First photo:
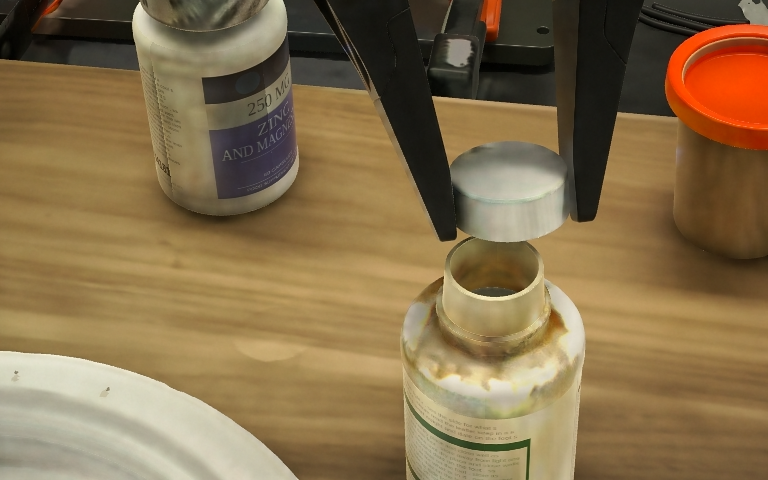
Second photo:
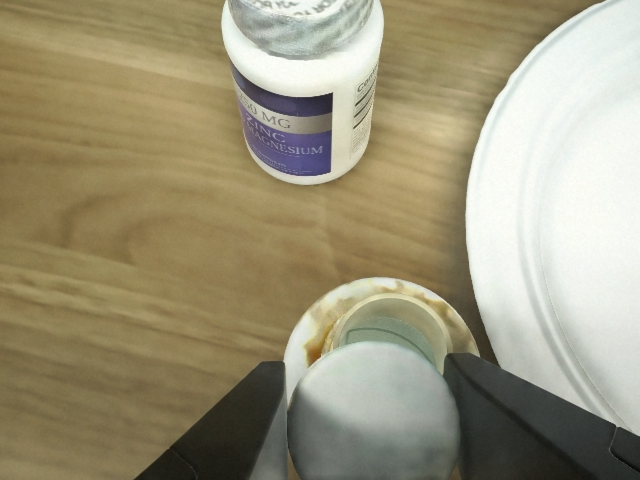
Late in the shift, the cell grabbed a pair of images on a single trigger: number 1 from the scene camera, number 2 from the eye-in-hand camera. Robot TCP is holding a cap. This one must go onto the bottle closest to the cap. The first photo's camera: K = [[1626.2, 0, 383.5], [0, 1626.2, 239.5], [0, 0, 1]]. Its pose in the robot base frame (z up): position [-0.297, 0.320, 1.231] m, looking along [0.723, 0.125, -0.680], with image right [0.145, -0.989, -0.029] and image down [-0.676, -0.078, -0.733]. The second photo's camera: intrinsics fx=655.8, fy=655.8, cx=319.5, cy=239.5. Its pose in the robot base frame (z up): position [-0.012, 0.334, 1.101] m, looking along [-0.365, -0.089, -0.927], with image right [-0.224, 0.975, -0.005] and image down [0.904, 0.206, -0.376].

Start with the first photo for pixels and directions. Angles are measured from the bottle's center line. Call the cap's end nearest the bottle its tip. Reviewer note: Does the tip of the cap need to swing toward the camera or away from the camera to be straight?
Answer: The tip needs to swing 9° away from the camera.

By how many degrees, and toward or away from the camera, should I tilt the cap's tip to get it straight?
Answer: 9 degrees, away from the camera.

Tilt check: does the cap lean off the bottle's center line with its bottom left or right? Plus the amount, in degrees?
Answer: right, 3°

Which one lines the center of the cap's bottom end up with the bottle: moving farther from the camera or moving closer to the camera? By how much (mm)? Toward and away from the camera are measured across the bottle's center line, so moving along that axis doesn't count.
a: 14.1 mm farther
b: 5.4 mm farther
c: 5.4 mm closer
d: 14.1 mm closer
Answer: d

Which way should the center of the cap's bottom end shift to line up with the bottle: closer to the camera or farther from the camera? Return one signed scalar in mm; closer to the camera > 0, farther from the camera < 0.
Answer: 14.1
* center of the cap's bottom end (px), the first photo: [509, 210]
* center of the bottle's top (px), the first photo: [494, 265]
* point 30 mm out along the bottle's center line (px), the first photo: [496, 160]
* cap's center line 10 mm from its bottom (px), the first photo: [507, 172]
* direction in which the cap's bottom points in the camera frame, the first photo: [0.07, 0.83, 0.55]
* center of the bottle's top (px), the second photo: [392, 350]
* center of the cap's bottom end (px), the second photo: [368, 425]
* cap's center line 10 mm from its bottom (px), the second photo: [373, 429]
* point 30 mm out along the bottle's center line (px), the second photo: [414, 301]
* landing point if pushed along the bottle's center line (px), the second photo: [366, 427]
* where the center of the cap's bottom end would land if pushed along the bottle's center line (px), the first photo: [508, 222]

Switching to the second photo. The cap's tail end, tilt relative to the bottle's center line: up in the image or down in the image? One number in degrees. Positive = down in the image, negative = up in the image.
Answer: 10

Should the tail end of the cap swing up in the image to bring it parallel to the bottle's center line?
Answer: yes
